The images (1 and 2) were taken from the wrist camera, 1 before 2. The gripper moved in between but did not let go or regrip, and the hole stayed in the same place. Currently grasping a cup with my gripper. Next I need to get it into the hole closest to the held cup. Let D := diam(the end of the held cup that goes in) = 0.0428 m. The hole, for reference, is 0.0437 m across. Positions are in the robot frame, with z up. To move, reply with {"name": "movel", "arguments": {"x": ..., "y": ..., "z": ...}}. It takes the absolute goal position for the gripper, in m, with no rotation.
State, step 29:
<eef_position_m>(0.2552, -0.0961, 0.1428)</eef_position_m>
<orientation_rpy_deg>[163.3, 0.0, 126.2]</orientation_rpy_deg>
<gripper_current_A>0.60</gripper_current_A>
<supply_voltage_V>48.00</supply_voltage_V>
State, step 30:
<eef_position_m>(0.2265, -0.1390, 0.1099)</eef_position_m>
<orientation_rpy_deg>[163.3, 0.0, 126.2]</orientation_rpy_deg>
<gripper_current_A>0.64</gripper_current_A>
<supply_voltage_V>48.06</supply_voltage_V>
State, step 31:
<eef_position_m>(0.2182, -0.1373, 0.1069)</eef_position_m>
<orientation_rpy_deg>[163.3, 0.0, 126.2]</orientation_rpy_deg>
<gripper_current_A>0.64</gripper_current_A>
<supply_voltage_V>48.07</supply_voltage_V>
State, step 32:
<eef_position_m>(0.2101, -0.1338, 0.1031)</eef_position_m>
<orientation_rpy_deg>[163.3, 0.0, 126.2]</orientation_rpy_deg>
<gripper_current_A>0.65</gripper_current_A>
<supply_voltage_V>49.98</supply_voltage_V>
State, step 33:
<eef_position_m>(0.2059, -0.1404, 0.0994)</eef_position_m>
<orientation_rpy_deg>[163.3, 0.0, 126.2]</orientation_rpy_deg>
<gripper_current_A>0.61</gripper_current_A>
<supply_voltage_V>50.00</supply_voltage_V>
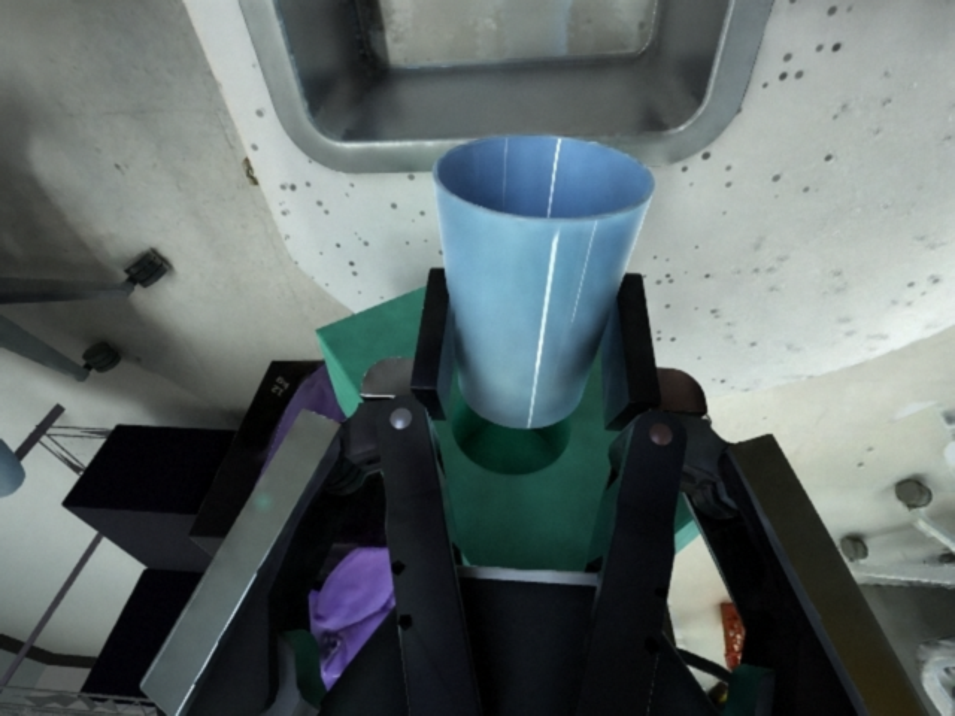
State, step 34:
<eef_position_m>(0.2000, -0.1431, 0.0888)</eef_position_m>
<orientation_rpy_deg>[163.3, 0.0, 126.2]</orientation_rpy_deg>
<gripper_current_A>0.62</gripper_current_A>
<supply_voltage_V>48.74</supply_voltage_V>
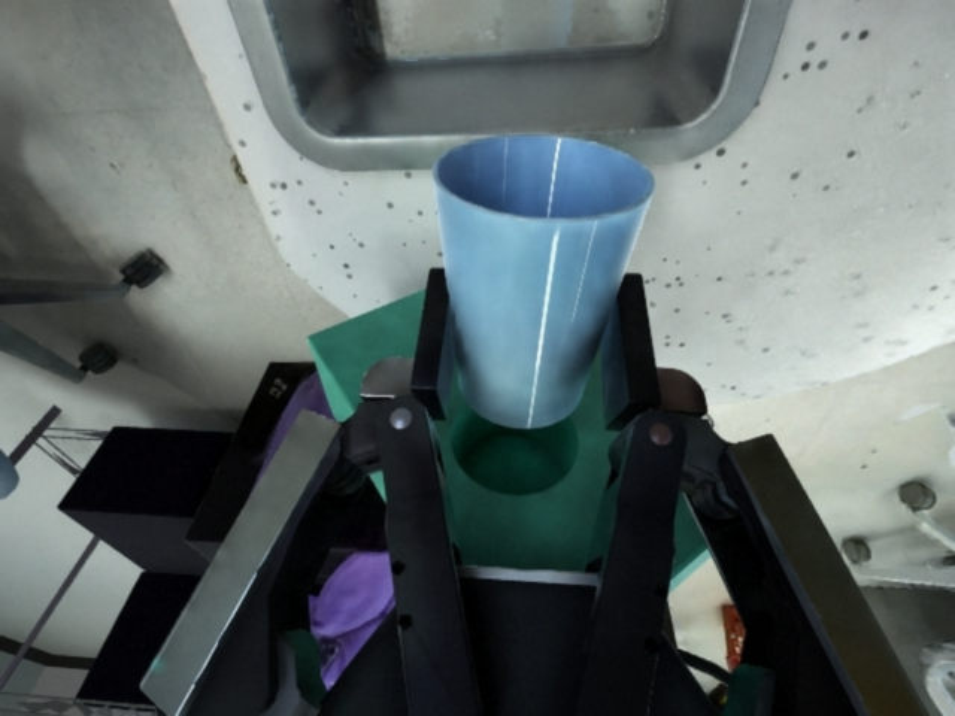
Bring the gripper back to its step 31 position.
{"name": "movel", "arguments": {"x": 0.2182, "y": -0.1373, "z": 0.1069}}
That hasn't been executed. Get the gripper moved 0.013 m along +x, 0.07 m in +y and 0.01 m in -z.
{"name": "movel", "arguments": {"x": 0.2130, "y": -0.0731, "z": 0.0788}}
